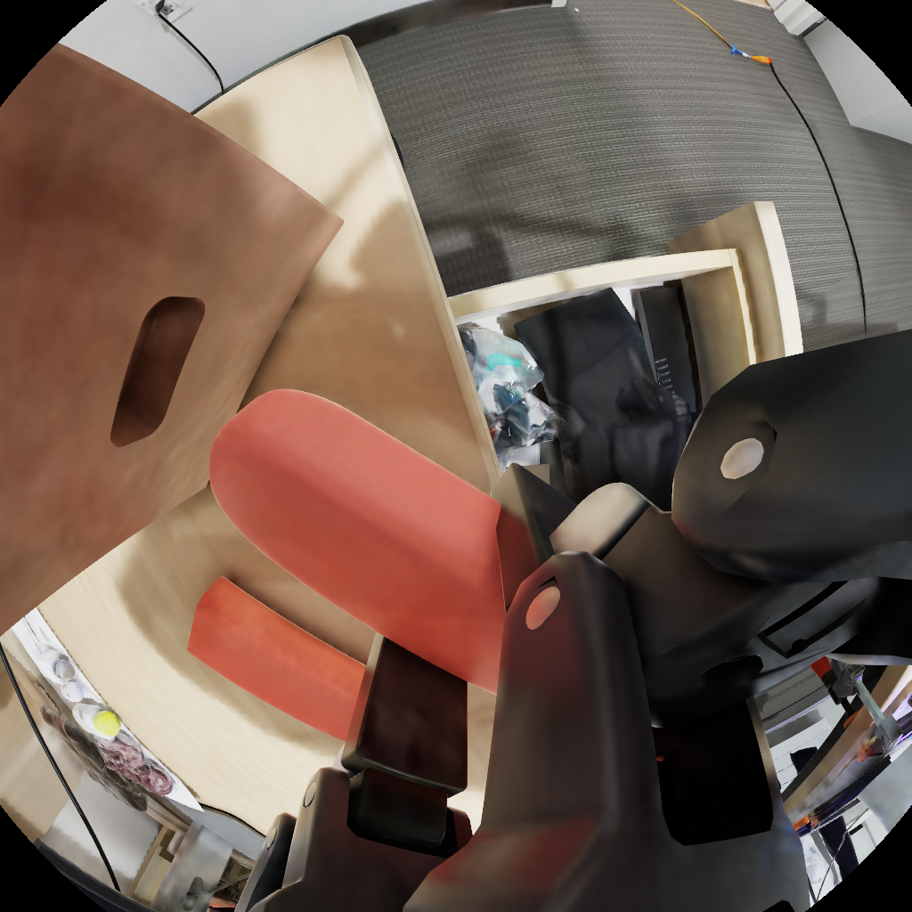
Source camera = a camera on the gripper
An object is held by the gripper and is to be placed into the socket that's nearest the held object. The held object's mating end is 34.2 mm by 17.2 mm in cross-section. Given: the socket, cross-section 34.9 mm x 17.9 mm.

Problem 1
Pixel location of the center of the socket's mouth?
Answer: (154, 374)
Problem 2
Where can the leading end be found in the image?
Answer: (231, 437)
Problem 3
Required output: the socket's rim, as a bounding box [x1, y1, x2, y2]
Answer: [111, 296, 205, 447]
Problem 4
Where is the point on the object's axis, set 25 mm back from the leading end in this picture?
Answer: (340, 516)
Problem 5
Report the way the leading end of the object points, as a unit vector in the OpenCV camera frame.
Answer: [-0.82, -0.56, -0.13]
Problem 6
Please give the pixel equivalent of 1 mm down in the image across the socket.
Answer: 4.9
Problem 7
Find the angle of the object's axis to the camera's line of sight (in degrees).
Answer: 69
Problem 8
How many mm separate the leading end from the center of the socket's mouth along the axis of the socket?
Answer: 24.0 mm
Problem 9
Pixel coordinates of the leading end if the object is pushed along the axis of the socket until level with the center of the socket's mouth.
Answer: (152, 370)
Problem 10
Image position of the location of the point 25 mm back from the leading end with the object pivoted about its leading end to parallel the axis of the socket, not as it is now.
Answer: (338, 518)
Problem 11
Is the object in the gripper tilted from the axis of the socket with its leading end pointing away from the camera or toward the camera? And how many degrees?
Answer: 0 deg
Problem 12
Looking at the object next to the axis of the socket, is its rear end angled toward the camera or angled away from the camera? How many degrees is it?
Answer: 0 deg
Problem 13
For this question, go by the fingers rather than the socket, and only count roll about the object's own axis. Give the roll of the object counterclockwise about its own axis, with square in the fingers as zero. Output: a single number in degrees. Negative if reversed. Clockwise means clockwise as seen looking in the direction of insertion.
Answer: 25
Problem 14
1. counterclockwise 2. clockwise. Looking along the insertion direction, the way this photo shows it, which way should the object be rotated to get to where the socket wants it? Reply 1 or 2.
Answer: 2
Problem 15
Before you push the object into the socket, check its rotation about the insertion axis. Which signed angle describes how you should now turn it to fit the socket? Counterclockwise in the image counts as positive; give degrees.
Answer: -23°
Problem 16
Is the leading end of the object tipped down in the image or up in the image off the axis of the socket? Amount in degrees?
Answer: 1 deg down
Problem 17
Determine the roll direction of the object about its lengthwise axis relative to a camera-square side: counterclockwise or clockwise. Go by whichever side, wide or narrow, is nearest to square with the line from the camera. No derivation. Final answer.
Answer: clockwise
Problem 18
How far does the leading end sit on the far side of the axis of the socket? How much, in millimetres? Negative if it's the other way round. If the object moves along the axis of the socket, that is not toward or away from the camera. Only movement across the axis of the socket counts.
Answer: -1.6
